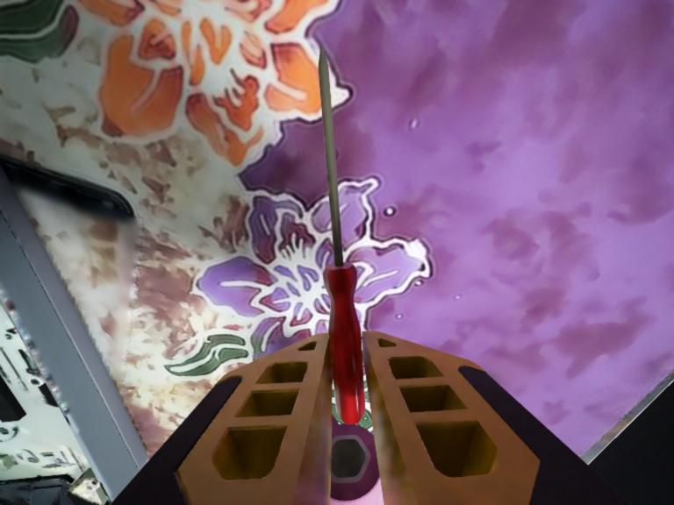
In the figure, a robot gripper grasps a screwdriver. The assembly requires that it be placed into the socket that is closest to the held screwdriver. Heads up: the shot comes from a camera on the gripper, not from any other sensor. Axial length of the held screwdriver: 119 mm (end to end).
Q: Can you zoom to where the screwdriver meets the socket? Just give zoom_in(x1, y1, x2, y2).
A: zoom_in(260, 295, 470, 505)
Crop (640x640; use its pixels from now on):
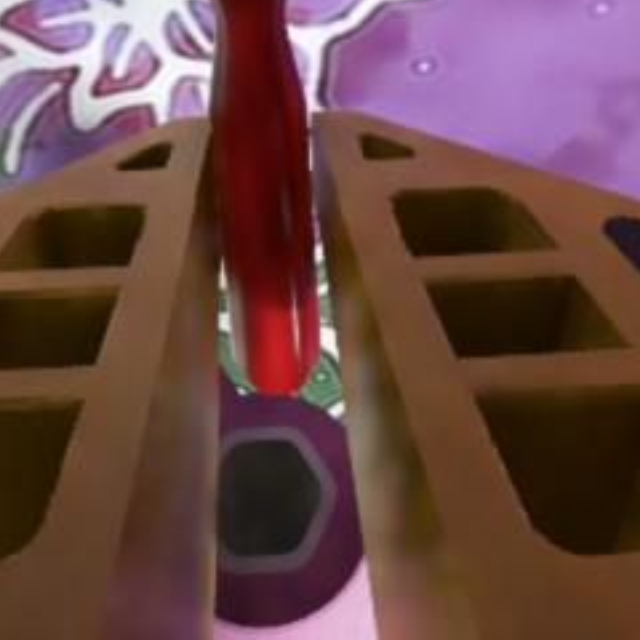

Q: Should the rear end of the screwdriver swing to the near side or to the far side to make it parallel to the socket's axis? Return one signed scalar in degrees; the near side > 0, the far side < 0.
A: 5

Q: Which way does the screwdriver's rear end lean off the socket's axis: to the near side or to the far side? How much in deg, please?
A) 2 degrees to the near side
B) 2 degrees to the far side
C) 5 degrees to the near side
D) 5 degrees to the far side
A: D

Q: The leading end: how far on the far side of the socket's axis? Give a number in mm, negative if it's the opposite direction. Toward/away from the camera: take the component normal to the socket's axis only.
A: 1.4

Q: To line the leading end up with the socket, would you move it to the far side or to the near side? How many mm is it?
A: Near side, 1.4 mm

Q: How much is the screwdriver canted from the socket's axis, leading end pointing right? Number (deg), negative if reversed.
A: -1

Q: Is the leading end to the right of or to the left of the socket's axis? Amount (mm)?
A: Right, 3.6 mm

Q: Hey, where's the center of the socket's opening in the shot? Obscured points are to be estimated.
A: (262, 494)

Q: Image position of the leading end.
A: (278, 372)

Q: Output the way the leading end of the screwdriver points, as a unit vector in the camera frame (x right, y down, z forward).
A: [0.08, 0.97, 0.22]

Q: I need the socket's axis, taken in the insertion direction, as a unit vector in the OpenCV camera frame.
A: [0.09, 0.95, 0.31]

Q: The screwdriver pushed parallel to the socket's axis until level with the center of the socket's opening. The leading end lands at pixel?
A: (289, 478)

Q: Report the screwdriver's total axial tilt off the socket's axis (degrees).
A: 6 degrees
